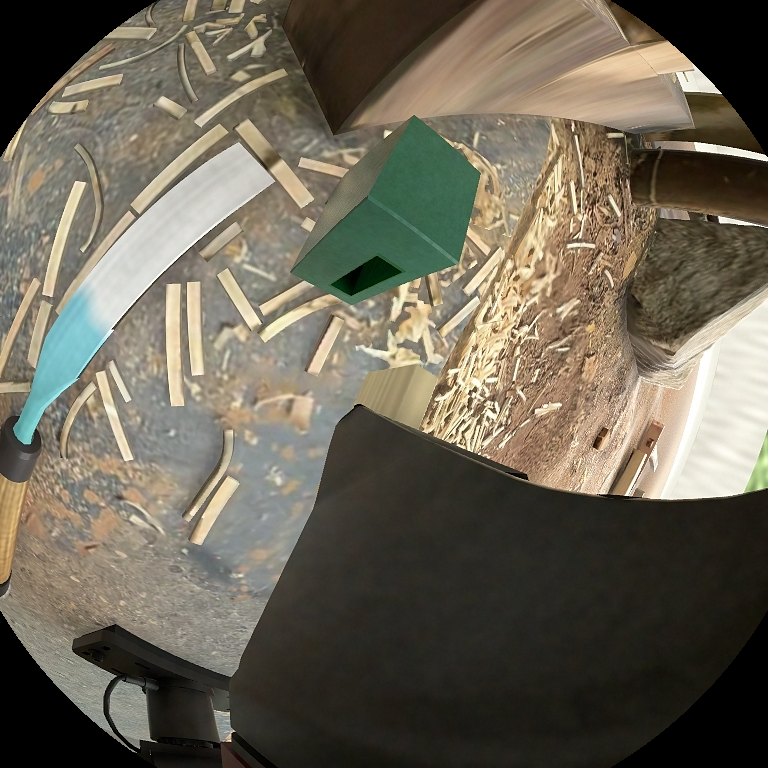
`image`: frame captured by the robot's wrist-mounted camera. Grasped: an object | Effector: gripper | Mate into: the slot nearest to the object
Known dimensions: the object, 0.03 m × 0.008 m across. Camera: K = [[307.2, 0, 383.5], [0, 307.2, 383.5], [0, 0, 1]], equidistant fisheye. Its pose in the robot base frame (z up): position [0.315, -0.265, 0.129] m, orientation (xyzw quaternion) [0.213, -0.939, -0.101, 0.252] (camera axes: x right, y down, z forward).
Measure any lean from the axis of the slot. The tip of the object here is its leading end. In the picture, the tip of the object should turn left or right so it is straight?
left
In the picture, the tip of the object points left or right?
right
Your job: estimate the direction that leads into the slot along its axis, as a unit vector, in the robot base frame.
[0.00, -0.96, -0.29]
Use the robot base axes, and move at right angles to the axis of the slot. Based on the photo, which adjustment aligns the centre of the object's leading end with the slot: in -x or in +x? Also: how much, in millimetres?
20.5 mm +x
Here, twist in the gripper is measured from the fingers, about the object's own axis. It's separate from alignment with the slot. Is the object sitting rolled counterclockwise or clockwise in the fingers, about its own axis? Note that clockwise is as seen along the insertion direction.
Counterclockwise
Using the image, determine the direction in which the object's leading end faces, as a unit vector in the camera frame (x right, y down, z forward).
[0.39, -0.89, 0.24]
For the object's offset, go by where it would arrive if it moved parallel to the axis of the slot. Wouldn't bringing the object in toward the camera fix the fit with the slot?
Yes
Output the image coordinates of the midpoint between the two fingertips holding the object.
(383, 414)
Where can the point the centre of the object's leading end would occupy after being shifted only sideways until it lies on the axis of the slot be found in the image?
(334, 348)
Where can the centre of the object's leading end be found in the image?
(399, 374)
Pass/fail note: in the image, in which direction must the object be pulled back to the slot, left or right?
Left
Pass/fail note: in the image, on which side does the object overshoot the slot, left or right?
Right
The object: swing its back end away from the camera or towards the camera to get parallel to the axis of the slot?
Away
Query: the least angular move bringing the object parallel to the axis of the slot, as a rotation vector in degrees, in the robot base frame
[-1, -2, 6]
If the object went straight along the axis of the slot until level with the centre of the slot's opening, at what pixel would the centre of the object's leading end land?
(420, 307)
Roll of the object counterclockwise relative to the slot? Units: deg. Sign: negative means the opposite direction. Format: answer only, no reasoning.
6
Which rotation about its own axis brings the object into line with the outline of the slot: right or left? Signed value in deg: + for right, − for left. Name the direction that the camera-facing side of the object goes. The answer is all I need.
6
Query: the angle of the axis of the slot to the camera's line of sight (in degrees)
63
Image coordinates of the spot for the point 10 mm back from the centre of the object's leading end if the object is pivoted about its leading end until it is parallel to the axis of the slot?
(389, 405)
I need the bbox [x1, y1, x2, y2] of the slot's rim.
[330, 255, 402, 296]
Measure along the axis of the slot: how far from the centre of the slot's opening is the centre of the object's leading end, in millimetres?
23.5 mm
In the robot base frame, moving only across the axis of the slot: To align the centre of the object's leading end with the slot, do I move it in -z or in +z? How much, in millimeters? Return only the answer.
4.3 mm -z
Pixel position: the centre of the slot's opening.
(361, 278)
